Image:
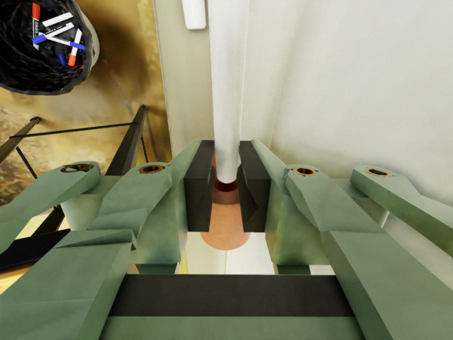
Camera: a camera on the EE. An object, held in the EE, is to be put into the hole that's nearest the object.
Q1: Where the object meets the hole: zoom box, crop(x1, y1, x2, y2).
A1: crop(150, 100, 270, 220)
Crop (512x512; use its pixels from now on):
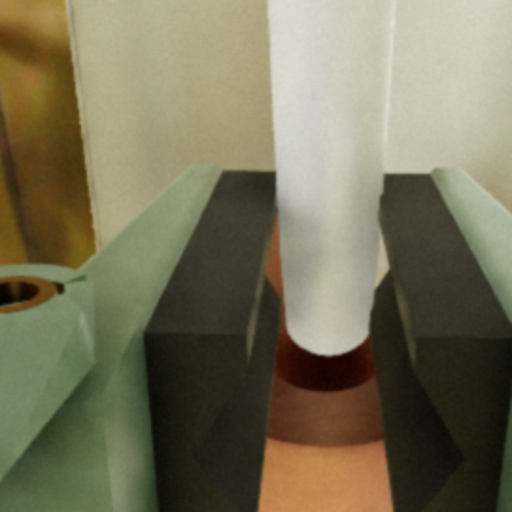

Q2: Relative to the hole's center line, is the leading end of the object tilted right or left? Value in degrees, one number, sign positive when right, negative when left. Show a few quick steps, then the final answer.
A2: Leading end at (328, 329)
30 mm back along its center line: (330, 153)
If it were straight, that would be at (333, 130)
The difference has a component of 2.3 px left
At about 8.37 px/mm, that's 2.3 / 8.37 = 0.3 mm
Its tail end leans asin(0.3 / 30) = 1° that way, so its leading end points right
=> 1

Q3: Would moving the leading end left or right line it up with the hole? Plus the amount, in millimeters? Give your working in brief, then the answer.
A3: Leading end at (328, 329), hole at (327, 354)
Gap along the axis ≈ 4.5 mm
Pushed straight in, it lands at (328, 354)
Its miss has a component of 1.2 px right
Scale that way ≈ 6.78 px/mm
Offset = 1.2 / 6.78 = 0.2 mm
=> left, 0.2 mm

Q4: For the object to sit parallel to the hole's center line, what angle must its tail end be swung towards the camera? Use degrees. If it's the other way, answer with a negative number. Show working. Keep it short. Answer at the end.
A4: If it were straight, the object would be seen about 54° from end-on
It's seen about 43° from end-on
Its tail end leans 54 - 43 = 11° closer to the camera, so its leading end points farther from the camera
=> -11

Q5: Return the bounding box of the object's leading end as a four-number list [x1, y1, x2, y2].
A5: [287, 300, 370, 361]

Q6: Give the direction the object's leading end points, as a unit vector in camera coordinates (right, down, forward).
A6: [0.00, 0.71, 0.70]

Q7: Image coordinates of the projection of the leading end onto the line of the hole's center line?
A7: (327, 329)
